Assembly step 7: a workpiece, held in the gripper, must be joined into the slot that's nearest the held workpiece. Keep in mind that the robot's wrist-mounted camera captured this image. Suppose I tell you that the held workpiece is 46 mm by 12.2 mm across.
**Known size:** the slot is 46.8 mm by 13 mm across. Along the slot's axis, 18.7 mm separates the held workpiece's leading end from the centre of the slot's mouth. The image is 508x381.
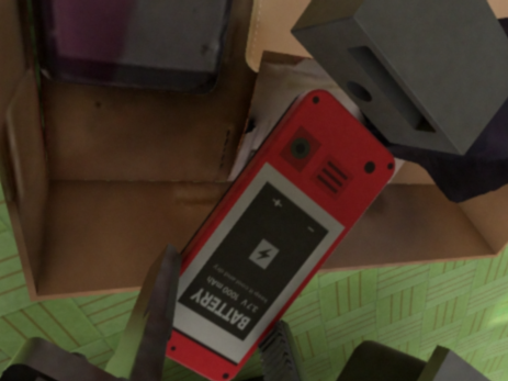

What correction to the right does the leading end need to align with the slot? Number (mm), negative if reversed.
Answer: 4.4
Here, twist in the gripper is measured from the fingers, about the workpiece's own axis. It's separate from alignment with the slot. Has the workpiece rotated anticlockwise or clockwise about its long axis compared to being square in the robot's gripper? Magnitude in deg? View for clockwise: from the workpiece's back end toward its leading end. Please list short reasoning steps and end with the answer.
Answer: Across its leading end, its midline runs from [317, 86] to [390, 158]
Square in the fingers, that would run from [316, 86] to [392, 158]
So it's rolled about 3° clockwise
Answer: 3° clockwise
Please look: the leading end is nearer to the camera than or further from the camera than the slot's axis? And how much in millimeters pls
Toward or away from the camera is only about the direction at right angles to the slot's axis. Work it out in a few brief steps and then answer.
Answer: Leading end at [355, 124], slot at [393, 92]
Gap along the axis ≈ 18.7 mm
Pushed straight in, it lands at [386, 81]
Its miss has a component of 5.2 px nearer to the camera
Scale that way ≈ 1.19 px/mm
Offset = 5.2 / 1.19 = 4.4 mm
Answer: 4.4 mm nearer
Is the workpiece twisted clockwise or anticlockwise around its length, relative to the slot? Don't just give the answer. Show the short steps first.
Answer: Across its leading end, its midline runs from [317, 86] to [390, 158]
Matched to the slot, that would run from [321, 86] to [386, 157]
So it's rolled about 8° anticlockwise
Answer: Anticlockwise
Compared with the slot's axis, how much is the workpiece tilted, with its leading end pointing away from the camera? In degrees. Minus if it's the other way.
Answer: -1
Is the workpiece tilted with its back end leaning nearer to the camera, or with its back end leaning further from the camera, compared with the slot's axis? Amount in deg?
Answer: 1° further
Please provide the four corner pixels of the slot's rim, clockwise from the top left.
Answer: [345, 48], [367, 45], [437, 132], [414, 129]
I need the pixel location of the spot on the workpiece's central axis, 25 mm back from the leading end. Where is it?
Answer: [313, 178]
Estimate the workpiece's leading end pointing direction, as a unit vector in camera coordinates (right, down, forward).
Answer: [0.60, -0.79, -0.10]
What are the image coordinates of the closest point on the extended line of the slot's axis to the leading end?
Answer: [362, 133]
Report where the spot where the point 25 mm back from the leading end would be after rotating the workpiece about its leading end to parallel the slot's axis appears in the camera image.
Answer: [315, 179]
